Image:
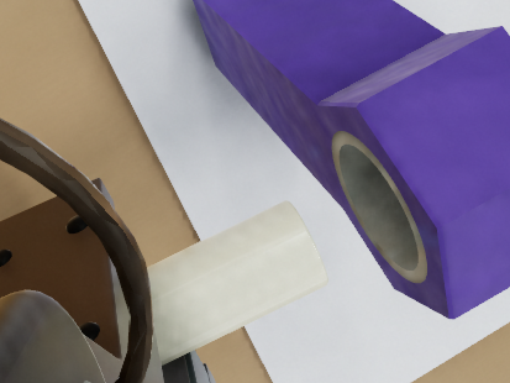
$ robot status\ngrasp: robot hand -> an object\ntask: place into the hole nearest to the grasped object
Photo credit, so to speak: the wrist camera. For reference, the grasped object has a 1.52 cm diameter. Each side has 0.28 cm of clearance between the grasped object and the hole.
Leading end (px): (307, 241)
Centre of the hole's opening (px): (377, 208)
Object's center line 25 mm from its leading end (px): (167, 310)
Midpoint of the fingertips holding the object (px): (110, 318)
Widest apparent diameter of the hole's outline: 143 px
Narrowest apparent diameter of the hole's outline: 42 px
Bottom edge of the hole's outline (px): (412, 270)
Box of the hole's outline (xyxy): [339, 144, 418, 270]
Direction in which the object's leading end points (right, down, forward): [0.90, -0.44, 0.04]
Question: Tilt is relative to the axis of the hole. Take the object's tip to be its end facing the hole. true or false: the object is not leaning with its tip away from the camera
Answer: true
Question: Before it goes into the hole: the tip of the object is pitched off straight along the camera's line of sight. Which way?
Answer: Toward the lens
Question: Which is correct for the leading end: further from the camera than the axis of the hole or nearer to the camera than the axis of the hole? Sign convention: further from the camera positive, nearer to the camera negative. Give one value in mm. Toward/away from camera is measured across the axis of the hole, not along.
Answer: 14.1
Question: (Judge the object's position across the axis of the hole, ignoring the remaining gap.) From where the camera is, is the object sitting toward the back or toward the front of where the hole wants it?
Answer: back
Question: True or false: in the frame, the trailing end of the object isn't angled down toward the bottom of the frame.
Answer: True
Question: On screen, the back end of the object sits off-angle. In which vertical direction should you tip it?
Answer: Down
